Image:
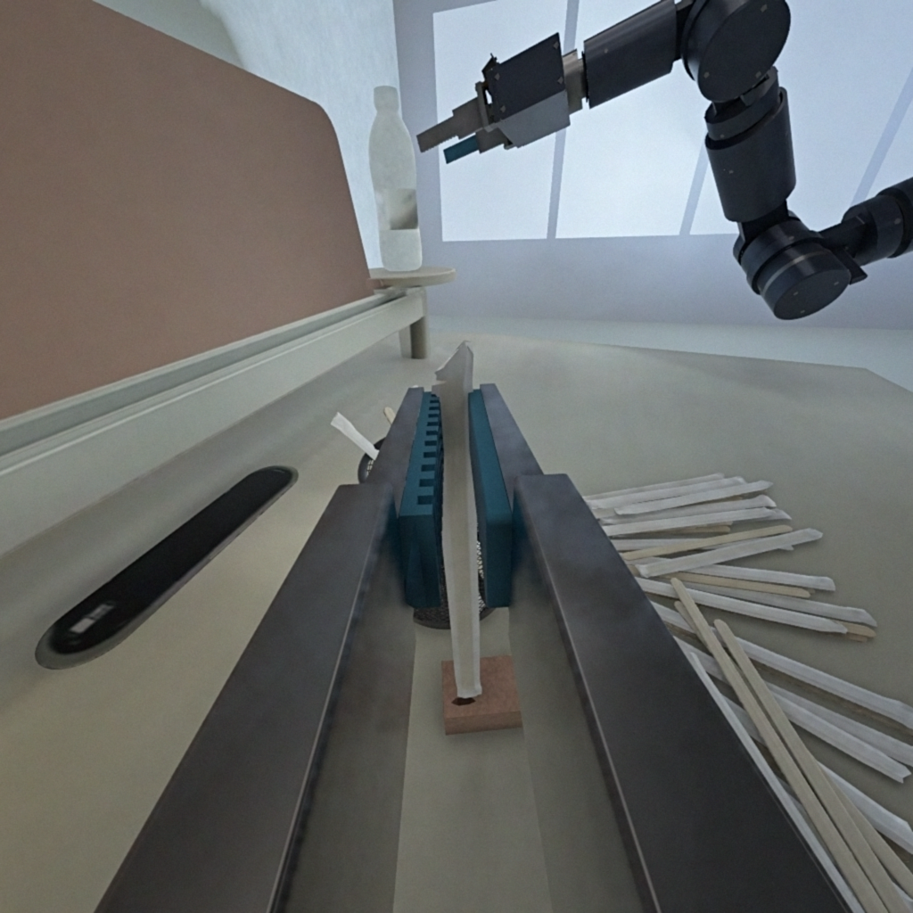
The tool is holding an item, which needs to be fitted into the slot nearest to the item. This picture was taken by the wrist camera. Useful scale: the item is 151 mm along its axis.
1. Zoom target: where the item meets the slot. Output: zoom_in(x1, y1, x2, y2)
zoom_in(410, 650, 520, 760)
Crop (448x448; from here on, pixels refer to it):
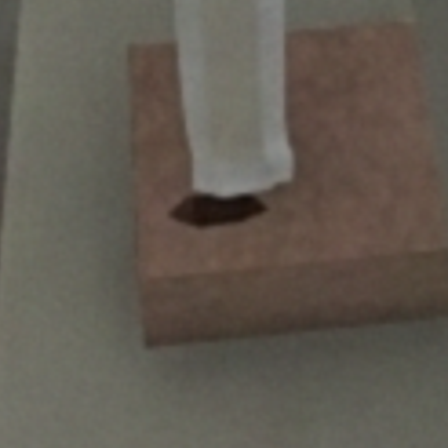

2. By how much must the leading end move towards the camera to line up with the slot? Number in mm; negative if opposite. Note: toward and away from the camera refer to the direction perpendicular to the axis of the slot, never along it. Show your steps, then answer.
Leading end at (242, 183), slot at (218, 208)
Gap along the axis ≈ 17.4 mm
Pushed straight in, it lands at (243, 260)
Its miss has a component of 52.2 px closer to the camera
Scale that way ≈ 9.85 px/mm
Offset = 52.2 / 9.85 = 5.3 mm
Answer: -5.3

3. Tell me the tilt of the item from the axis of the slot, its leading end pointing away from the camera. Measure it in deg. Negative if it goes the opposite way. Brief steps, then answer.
If it were straight, the item would be seen about 25° from end-on
It's seen about 24° from end-on
Its upper end leans 25 - 24 = 1° closer to the camera, so its leading end points farther from the camera
Answer: 1
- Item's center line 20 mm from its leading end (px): (237, 83)
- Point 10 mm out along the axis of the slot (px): (217, 165)
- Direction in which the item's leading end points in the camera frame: [0.04, 0.84, 0.54]
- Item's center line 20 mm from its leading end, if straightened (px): (240, 82)
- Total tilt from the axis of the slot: 1°
